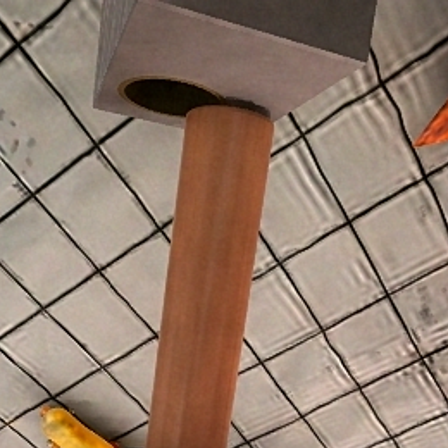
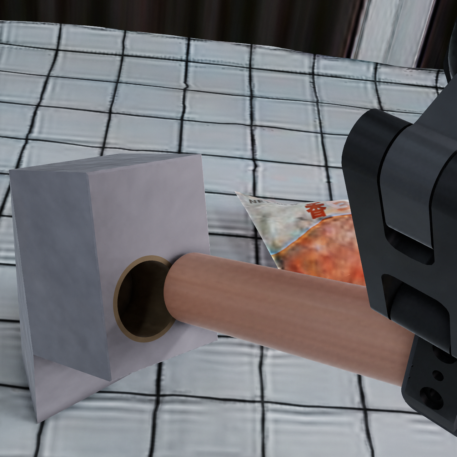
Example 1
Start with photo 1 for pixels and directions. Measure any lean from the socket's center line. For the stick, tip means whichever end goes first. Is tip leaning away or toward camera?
toward

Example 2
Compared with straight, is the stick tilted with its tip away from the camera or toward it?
It's tilted with its tip toward the camera.

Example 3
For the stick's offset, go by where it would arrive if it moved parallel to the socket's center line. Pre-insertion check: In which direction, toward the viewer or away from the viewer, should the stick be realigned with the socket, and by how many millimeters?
Toward the viewer, 4.4 mm

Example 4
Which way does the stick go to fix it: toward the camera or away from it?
Toward the camera, 4.4 mm.

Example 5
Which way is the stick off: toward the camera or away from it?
Away from the camera, 4.4 mm.

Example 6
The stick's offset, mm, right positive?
17.2 mm

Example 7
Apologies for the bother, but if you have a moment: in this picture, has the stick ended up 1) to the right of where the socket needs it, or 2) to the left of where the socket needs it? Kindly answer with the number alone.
1

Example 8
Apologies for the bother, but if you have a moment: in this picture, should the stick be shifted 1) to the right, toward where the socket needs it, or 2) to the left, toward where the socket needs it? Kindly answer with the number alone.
2
